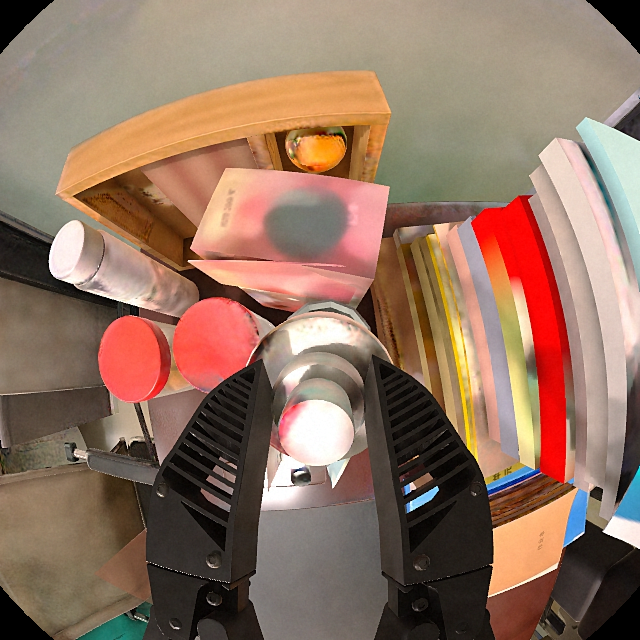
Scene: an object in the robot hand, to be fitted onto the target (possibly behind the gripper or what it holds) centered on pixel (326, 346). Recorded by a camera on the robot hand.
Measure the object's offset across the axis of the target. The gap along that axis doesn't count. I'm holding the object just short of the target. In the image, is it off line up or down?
down
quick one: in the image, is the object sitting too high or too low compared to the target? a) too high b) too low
b
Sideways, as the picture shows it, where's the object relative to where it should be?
Too far left
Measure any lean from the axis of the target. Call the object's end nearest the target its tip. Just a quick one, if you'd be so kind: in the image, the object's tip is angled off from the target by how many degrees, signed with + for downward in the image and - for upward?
-10°
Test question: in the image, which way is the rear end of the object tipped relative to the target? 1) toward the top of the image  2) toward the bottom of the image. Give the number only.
2
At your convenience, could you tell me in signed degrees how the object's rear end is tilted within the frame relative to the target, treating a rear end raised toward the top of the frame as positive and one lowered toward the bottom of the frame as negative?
-10°
